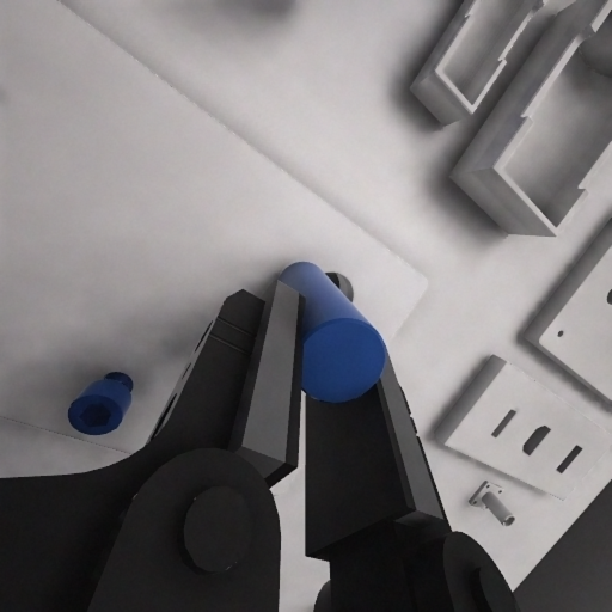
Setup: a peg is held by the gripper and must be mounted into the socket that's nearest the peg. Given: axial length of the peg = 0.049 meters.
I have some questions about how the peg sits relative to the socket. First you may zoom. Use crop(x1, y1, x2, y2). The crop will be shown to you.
crop(200, 170, 410, 380)
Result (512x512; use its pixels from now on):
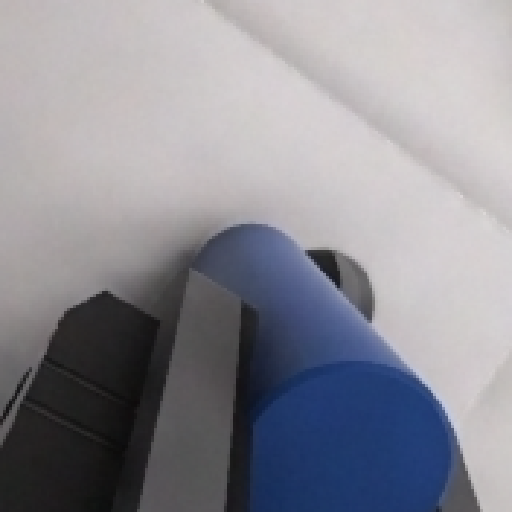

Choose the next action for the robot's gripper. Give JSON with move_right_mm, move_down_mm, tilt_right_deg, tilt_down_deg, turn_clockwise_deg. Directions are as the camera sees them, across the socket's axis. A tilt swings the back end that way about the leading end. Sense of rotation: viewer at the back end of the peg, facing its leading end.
{"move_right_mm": 9.9, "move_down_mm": 4.8, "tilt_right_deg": 5, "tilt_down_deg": -2, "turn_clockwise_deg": 0}
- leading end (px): (250, 283)
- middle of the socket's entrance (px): (316, 310)
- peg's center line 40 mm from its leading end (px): (316, 415)
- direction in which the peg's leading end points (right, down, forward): [-0.14, -0.33, 0.93]
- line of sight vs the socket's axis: 24 deg
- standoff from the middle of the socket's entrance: 1.5 mm
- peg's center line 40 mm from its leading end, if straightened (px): (358, 393)
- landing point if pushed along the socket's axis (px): (247, 280)
